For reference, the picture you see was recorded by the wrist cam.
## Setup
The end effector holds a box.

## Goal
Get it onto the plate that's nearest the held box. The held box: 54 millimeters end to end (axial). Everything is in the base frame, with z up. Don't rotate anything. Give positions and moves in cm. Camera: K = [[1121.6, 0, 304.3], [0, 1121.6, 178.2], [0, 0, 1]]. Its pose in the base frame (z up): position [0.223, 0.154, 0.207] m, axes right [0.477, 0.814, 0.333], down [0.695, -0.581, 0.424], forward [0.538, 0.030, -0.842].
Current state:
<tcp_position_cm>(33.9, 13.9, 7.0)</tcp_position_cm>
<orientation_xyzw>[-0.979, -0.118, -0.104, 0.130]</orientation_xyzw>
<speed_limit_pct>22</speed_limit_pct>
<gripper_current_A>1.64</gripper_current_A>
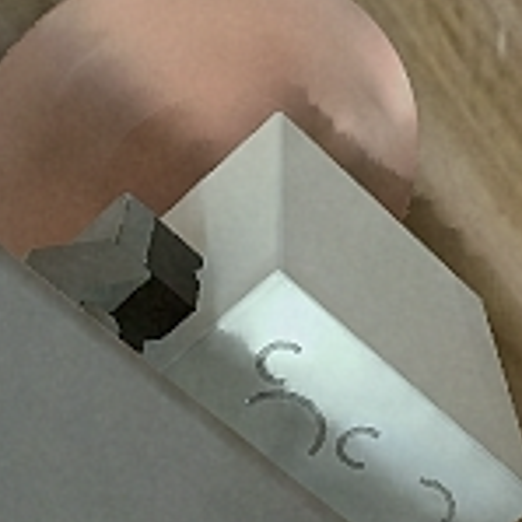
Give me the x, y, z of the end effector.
(33.9, 13.9, 7.0)
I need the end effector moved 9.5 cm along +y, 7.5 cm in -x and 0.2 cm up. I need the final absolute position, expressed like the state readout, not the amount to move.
(26.4, 23.4, 7.2)
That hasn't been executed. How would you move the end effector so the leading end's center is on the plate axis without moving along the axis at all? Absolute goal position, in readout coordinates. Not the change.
(33.5, 13.8, 7.0)
